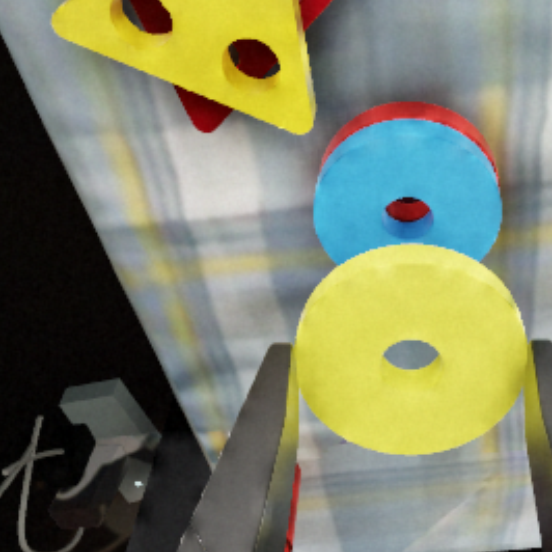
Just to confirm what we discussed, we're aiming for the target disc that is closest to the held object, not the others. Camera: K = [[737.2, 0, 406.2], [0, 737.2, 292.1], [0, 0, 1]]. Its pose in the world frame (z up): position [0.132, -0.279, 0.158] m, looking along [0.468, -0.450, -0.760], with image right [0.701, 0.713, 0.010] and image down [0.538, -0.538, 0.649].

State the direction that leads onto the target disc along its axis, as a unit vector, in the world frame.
[0.00, 0.00, -1.00]
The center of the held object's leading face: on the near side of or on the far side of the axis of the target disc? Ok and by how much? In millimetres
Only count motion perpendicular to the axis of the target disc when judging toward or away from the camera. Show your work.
Leading end at [410, 343], target disc at [407, 219]
Gap along the axis ≈ 38.3 mm
Pushed straight on, it lands at [408, 229]
Its miss has a component of 10.1 px to the far side
Scale that way ≈ 3.5 px/mm
Offset = 10.1 / 3.5 = 2.9 mm
Final answer: 2.9 mm to the far side
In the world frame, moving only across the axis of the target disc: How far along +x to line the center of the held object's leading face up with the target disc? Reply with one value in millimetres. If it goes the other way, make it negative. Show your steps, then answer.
Move right ≈ -0.1 mm, along [0.69, 0.72, 0.00]
Move to the far side ≈ -2.9 mm, along [0.72, -0.69, 0.00]
x: -0.1 × 0.69 + -2.9 × 0.72 = -2.2 mm
Final answer: -2.2
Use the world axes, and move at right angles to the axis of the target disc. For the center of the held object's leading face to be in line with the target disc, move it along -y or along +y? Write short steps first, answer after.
Move right ≈ -0.1 mm, along [0.69, 0.72, 0.00]
Move to the far side ≈ -2.9 mm, along [0.72, -0.69, 0.00]
y: -0.1 × 0.72 + -2.9 × -0.69 = 1.9 mm
Final answer: +y
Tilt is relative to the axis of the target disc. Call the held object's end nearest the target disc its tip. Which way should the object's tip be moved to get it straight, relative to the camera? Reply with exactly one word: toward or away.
toward
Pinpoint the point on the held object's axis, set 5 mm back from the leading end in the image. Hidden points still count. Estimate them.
[411, 358]
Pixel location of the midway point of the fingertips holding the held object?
[405, 349]
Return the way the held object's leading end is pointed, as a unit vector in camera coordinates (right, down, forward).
[-0.01, -0.50, 0.87]
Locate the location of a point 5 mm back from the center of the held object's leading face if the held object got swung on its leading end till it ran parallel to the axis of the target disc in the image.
[410, 362]
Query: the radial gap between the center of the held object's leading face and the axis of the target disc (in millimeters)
2.9
